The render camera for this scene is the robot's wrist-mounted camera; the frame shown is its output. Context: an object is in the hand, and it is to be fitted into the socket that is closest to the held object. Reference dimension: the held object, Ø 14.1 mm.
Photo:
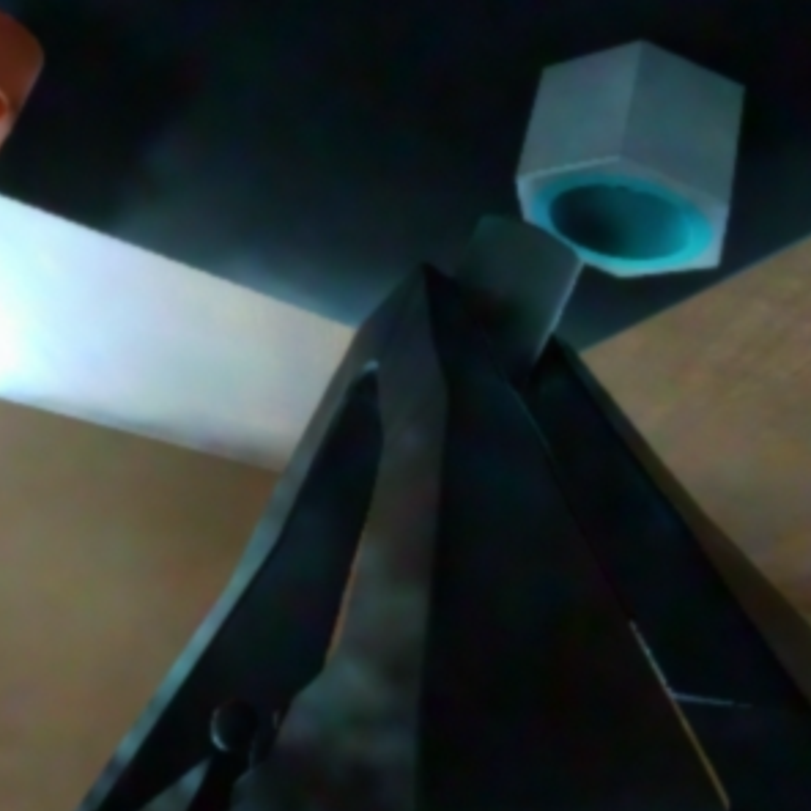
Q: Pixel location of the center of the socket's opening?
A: (619, 224)

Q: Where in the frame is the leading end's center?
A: (533, 237)

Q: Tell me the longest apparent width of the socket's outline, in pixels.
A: 147 px

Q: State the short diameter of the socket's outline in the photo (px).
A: 72 px

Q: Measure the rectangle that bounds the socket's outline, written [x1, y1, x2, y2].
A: [548, 184, 693, 260]

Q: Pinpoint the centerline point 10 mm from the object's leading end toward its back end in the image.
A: (500, 308)

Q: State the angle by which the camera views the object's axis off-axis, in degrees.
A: 76.9°

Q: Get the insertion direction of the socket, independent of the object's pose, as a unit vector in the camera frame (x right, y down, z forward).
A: [0.23, -0.84, 0.48]

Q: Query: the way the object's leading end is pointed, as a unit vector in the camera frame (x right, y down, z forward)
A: [0.43, -0.87, 0.23]

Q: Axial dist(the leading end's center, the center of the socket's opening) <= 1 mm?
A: No

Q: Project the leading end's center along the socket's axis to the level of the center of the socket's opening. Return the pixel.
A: (544, 193)

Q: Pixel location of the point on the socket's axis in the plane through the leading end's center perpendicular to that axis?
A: (611, 268)

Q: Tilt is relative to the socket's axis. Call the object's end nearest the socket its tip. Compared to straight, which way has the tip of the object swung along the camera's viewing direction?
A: Toward the camera

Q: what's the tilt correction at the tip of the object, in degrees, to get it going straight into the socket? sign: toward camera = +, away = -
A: -13.9°

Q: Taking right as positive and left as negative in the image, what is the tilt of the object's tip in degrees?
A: 12.0°

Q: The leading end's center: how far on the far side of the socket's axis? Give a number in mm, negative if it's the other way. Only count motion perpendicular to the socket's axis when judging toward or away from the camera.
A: -3.7

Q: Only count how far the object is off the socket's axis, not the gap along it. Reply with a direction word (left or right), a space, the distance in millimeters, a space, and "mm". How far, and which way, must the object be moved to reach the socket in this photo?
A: right 10.5 mm

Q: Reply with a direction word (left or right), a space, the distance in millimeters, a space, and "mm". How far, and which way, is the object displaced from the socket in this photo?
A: left 10.5 mm

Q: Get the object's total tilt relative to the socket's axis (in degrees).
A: 18.3°
